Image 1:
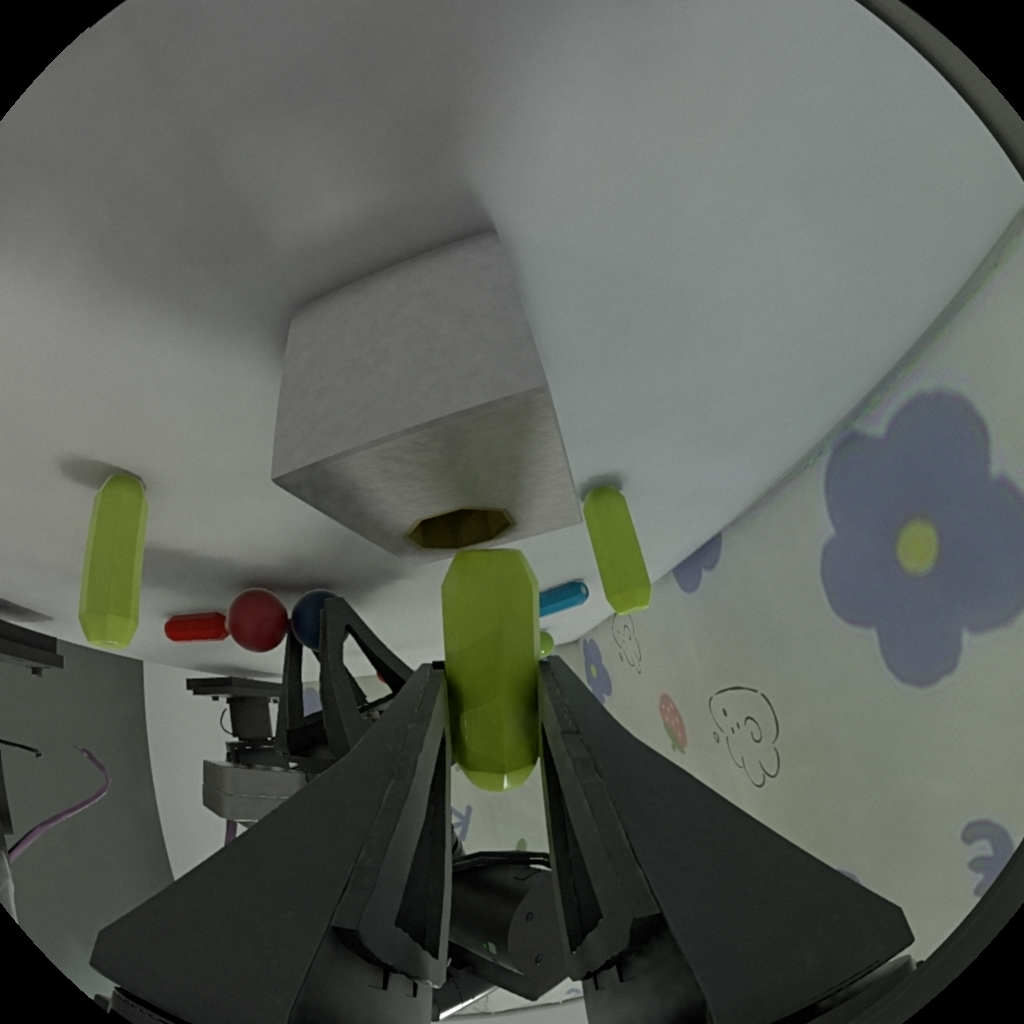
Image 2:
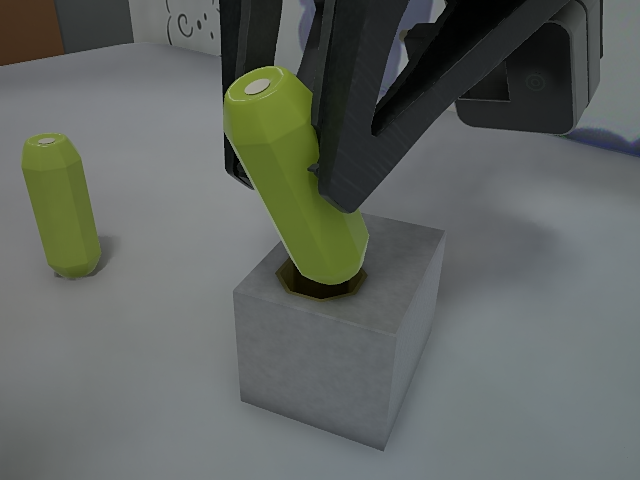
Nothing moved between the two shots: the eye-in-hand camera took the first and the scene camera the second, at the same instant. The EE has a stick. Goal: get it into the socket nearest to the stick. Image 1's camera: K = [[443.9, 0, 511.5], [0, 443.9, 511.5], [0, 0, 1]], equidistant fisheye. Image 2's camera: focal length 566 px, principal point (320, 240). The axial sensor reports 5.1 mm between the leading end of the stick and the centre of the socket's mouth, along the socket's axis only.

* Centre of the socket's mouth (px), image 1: (459, 530)
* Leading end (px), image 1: (489, 550)
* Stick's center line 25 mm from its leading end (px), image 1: (493, 668)
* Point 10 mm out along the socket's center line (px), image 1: (467, 577)
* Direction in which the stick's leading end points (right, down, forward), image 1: [-0.03, -1.00, 0.03]
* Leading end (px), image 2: (337, 265)
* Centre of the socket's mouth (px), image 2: (321, 274)
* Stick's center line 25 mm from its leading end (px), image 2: (304, 190)
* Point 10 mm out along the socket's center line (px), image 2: (322, 241)
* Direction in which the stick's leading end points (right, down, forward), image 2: [0.32, 0.69, 0.65]
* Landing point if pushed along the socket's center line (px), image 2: (337, 281)
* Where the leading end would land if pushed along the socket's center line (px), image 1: (484, 527)
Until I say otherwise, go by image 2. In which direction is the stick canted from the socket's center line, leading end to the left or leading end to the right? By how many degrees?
Right, 19 degrees
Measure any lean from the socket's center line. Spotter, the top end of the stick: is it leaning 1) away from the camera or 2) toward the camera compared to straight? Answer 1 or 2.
2
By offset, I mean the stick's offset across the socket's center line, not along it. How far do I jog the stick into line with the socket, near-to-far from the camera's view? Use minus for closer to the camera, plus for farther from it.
+3.3 mm
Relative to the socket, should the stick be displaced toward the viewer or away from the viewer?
Away from the viewer
